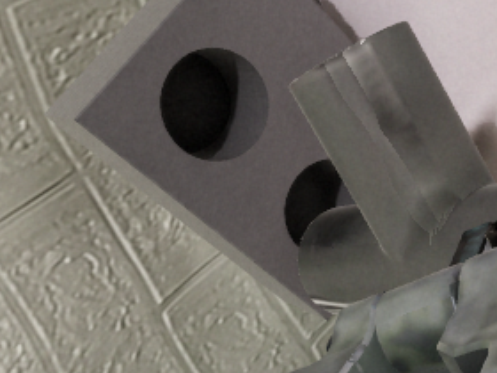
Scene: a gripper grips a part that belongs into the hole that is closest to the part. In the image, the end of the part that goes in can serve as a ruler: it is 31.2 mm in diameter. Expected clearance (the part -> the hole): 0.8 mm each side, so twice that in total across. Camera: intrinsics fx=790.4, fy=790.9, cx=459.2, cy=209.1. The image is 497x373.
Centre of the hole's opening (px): (330, 208)
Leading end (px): (346, 260)
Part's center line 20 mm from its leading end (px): (384, 259)
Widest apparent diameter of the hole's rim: 100 px
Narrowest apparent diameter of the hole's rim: 86 px
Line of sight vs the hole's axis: 32°
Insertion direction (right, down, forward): [-0.64, -0.13, 0.76]
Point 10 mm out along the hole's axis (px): (346, 213)
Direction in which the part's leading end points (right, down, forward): [-0.62, 0.07, 0.78]
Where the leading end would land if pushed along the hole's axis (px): (292, 242)
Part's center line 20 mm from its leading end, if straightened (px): (385, 273)
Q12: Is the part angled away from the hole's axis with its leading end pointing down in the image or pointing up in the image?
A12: Down
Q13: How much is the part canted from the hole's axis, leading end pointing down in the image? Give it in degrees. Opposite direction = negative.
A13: 11
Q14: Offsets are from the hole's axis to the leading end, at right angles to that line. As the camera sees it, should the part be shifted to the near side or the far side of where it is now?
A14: the far side
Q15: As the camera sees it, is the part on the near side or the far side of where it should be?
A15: the near side
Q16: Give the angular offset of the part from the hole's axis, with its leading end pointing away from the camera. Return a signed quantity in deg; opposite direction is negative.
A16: 4
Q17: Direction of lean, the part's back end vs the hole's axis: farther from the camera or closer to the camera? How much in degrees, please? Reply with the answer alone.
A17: 4° closer
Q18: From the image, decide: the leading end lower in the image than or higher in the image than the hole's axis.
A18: Lower
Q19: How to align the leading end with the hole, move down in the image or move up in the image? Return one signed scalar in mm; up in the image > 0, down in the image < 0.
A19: 14
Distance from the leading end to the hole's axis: 17 mm
